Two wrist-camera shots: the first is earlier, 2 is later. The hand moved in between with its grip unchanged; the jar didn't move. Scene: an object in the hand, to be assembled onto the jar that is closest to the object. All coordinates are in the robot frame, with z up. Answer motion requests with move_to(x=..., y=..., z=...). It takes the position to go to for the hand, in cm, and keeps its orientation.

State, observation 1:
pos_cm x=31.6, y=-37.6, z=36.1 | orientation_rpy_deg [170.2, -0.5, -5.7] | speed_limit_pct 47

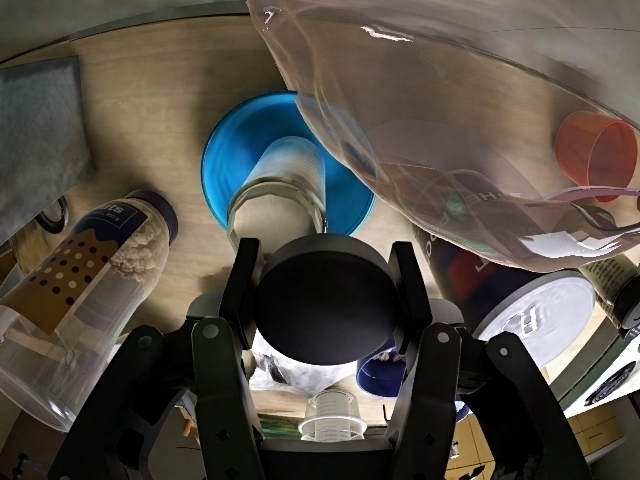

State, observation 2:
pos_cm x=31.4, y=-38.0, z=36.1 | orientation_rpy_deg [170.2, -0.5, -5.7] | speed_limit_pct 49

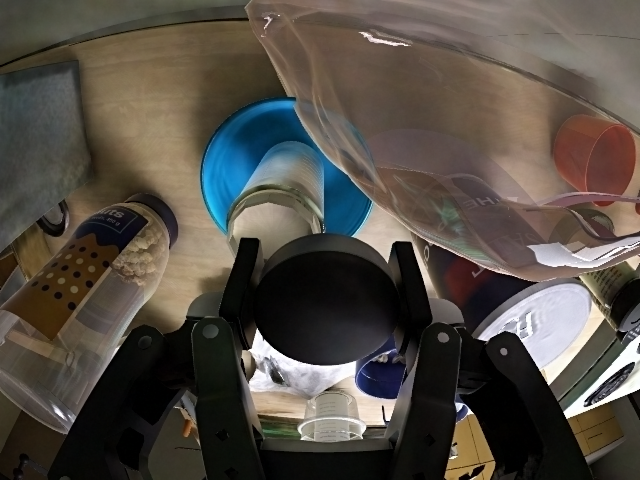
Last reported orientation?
[170.2, -0.5, -5.7]
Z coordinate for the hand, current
36.1
